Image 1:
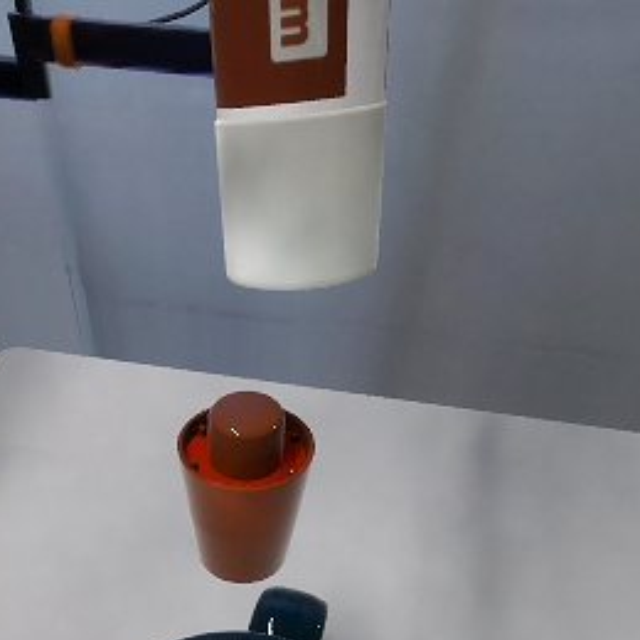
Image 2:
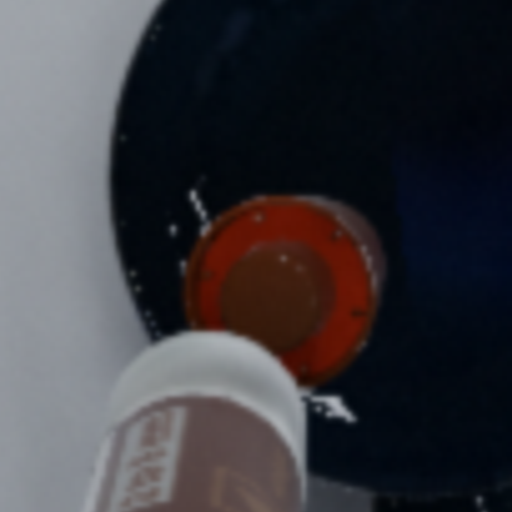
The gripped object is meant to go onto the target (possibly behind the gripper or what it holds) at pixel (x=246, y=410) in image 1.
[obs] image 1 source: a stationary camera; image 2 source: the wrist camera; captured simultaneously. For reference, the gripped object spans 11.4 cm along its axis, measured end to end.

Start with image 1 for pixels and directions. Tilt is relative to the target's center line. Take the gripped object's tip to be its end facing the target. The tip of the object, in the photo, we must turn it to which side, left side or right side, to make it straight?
left
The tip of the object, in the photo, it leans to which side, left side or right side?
right
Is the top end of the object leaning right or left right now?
Left
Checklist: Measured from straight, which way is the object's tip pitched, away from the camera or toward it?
The tip is pitched 11° toward the camera.
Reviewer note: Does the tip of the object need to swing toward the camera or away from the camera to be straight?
The tip needs to swing 11° away from the camera.
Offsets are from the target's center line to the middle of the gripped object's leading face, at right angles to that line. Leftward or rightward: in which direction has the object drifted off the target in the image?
Rightward
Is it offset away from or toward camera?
Away
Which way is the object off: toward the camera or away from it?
Away from the camera, 7.5 mm.
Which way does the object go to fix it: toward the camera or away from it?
Toward the camera, 7.5 mm.
